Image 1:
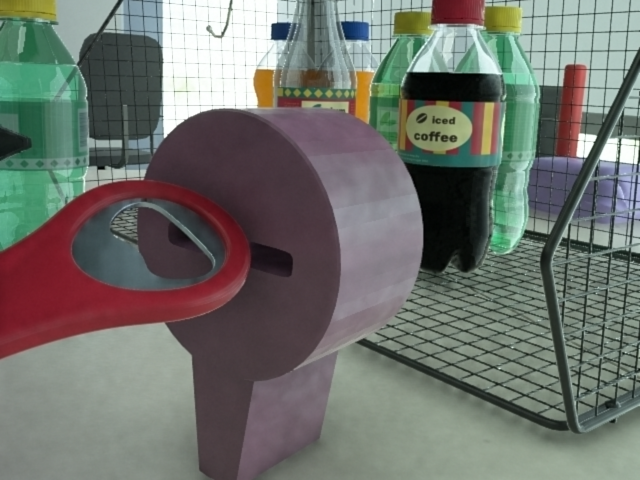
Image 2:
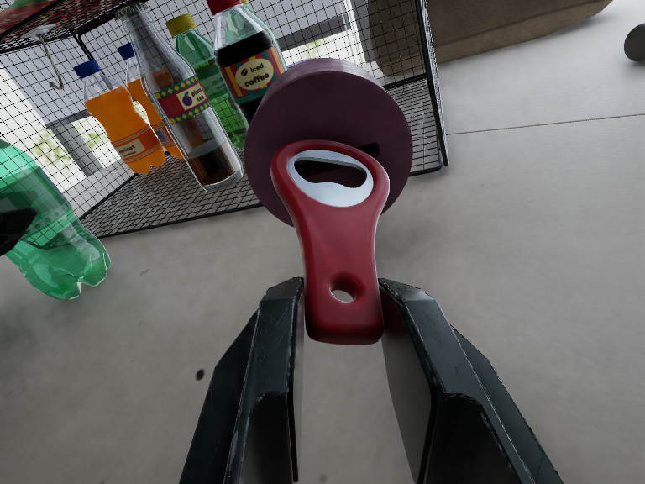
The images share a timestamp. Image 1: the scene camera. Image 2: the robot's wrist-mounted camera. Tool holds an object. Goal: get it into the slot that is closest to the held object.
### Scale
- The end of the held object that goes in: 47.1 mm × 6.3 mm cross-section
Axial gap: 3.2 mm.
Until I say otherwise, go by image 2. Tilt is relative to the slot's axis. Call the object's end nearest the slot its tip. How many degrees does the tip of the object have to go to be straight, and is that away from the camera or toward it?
11°, away from the camera

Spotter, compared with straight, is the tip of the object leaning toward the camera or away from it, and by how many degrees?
Toward the camera, 11°

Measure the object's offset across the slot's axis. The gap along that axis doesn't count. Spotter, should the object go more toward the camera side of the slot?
No

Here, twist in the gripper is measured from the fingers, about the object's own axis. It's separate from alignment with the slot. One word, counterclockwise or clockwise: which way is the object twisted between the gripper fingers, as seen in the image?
clockwise

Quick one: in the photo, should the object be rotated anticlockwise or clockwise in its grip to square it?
It should be rotated anticlockwise in its grip.

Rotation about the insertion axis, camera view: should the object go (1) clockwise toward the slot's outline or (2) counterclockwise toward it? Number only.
2

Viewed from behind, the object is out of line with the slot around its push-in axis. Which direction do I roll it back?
Counterclockwise
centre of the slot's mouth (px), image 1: (226, 247)
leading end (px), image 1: (226, 216)
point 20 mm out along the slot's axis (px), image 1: (173, 259)
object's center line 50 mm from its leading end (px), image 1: (67, 280)
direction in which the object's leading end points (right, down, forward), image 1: [0.63, -0.31, 0.71]
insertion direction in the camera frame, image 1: [0.59, -0.15, 0.79]
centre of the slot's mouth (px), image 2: (328, 163)
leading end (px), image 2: (327, 144)
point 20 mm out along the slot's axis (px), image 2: (330, 180)
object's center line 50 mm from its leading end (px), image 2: (334, 217)
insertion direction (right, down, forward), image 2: [-0.03, -0.55, 0.83]
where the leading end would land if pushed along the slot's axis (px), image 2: (327, 141)
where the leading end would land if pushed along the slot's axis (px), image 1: (234, 215)
